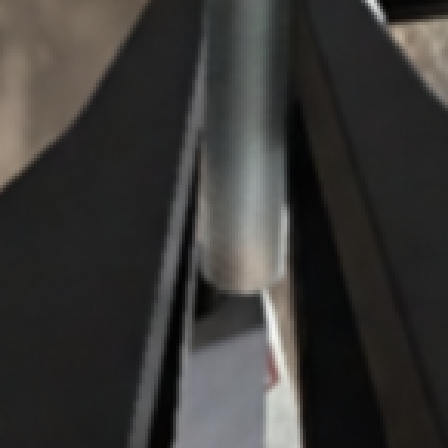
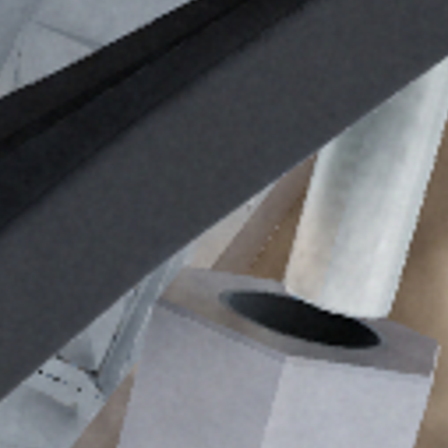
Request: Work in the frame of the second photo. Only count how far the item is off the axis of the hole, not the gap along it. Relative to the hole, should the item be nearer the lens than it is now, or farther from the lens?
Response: Farther
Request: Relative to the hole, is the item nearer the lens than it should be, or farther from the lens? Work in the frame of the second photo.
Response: Nearer
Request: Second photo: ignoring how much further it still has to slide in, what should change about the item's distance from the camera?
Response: make it farther
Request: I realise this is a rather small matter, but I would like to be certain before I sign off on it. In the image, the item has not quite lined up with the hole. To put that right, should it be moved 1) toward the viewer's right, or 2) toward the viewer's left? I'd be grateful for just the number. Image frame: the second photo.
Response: 2
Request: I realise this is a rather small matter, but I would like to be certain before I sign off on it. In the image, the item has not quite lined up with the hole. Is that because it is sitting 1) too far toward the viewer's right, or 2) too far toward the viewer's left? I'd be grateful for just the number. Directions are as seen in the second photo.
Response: 1
